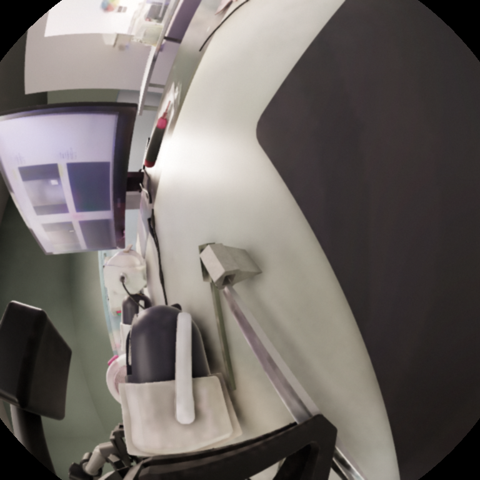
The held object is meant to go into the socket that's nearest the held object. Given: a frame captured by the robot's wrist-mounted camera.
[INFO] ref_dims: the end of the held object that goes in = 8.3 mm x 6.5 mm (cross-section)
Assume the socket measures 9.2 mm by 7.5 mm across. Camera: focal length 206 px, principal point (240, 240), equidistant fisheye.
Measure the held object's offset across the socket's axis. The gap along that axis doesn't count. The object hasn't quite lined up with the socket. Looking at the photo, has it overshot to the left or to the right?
It has overshot to the left.

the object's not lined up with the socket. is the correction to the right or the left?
to the right

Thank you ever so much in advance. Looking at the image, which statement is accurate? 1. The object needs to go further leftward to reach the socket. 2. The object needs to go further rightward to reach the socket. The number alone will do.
2

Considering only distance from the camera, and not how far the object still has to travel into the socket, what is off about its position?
It is too far from the camera

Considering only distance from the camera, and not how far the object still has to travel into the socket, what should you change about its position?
Move it closer to the camera

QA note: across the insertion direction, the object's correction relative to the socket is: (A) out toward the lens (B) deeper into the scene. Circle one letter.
A
